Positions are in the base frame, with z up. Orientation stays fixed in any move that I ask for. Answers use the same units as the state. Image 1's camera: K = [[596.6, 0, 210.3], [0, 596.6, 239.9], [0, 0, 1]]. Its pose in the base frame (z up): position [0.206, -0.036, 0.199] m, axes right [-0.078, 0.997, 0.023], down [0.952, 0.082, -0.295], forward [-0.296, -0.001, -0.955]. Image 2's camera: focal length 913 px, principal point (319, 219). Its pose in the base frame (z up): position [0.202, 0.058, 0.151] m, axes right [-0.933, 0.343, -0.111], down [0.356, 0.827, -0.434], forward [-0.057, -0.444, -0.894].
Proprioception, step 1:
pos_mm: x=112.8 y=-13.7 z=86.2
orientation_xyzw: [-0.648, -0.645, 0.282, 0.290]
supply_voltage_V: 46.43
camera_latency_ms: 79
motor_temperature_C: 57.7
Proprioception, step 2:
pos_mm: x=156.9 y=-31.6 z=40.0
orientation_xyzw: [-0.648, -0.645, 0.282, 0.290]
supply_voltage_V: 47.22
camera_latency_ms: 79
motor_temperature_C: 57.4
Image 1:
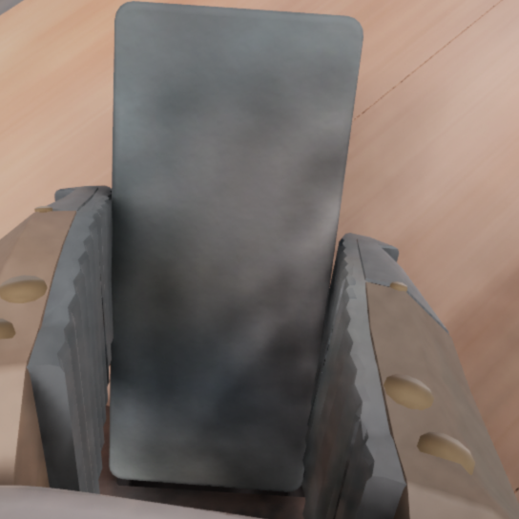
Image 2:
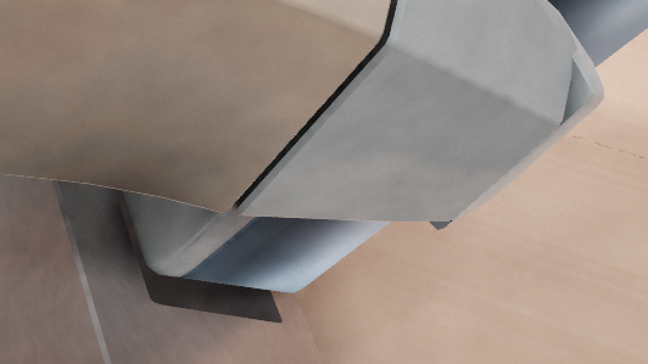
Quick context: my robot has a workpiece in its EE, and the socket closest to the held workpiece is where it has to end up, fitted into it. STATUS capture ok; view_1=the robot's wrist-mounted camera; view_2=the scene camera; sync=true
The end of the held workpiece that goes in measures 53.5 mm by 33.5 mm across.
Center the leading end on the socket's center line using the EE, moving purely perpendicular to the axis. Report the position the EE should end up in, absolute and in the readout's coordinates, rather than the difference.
x=156.6 y=-29.3 z=39.5
